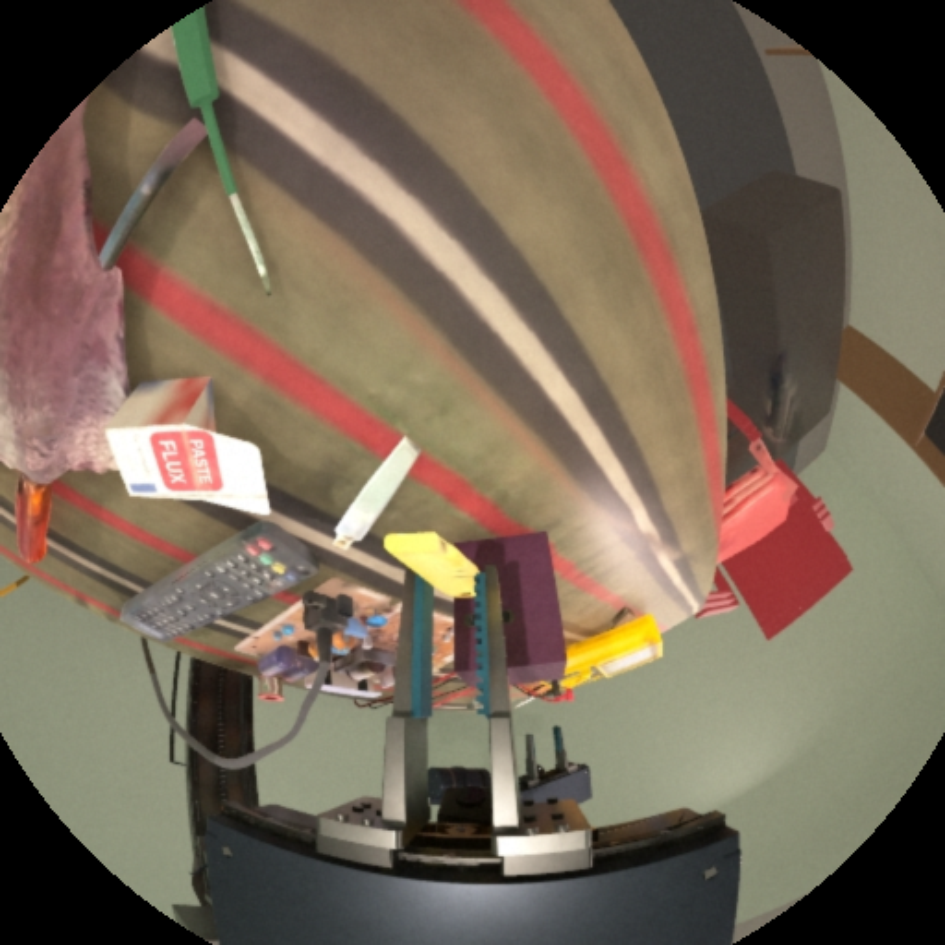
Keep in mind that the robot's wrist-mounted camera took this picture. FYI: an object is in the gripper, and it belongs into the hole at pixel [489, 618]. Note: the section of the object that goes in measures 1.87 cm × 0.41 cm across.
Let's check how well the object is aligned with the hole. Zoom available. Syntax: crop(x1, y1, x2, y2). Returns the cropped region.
crop(370, 470, 570, 670)
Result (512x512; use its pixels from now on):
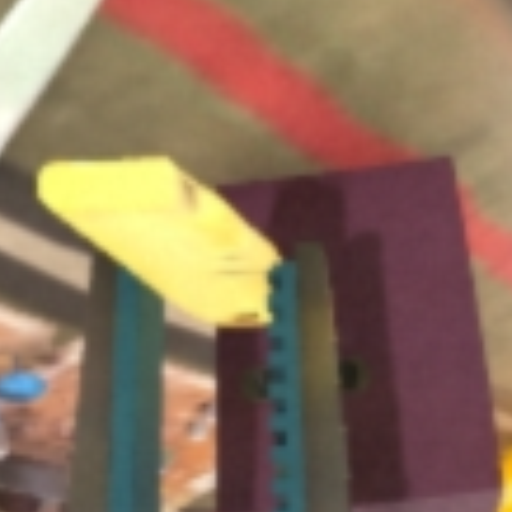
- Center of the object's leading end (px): (258, 314)
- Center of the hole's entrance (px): (305, 380)
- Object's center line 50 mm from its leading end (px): (199, 260)
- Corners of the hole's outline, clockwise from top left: (252, 370), (356, 360), (359, 388), (253, 398)
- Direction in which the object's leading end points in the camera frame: [0.15, 0.44, 0.88]
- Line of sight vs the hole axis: 22°
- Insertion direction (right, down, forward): [0.17, 0.68, 0.71]
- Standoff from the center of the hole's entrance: 0.0199 m
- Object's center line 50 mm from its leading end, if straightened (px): (194, 158)
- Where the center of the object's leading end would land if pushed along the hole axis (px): (276, 355)

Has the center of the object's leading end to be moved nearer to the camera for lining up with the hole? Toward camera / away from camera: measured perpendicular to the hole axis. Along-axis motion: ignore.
Yes

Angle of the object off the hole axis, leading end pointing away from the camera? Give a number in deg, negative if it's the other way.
16

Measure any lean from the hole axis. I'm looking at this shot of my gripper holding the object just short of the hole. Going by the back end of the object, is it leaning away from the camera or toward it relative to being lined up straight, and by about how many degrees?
Toward the camera, 16°

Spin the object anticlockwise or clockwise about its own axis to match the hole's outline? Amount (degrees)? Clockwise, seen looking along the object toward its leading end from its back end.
Anticlockwise, 1°

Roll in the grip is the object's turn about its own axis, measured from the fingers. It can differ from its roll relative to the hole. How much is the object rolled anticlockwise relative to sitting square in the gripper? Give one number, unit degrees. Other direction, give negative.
1
